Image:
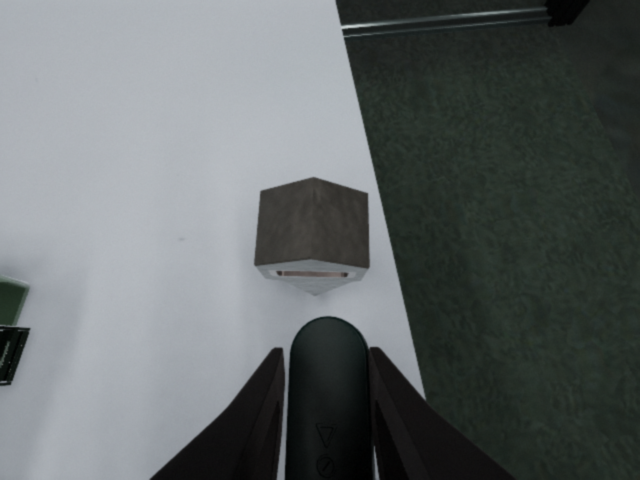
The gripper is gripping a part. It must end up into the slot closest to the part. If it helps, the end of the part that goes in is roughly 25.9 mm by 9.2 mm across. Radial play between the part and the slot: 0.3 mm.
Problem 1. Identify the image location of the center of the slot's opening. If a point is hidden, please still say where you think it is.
x=312, y=274
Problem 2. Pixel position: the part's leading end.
x=329, y=317
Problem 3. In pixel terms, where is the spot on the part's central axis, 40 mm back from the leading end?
x=329, y=451
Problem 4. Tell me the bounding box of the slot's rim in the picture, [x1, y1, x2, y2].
[275, 270, 349, 277]
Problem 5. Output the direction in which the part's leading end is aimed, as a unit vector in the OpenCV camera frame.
[0.01, -0.94, 0.33]
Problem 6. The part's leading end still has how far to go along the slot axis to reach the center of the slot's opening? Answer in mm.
16.1 mm
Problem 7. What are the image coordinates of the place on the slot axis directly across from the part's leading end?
x=311, y=318
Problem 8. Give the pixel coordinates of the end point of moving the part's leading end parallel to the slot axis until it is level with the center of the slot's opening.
x=330, y=271
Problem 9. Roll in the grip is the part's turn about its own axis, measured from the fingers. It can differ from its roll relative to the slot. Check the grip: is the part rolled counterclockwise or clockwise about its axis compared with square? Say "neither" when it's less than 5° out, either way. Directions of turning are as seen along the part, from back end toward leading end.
Counterclockwise
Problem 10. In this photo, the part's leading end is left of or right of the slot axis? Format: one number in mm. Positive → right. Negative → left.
6.6
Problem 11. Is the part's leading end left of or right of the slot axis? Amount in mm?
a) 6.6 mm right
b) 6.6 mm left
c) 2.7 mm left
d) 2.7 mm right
a
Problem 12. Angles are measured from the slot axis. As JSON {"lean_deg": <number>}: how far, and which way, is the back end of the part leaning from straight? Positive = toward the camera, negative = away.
{"lean_deg": 1.6}
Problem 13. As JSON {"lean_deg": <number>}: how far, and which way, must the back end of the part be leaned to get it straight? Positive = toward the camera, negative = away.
{"lean_deg": -1.6}
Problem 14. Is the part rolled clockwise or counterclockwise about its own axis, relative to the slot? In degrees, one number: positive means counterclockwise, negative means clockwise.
15.2
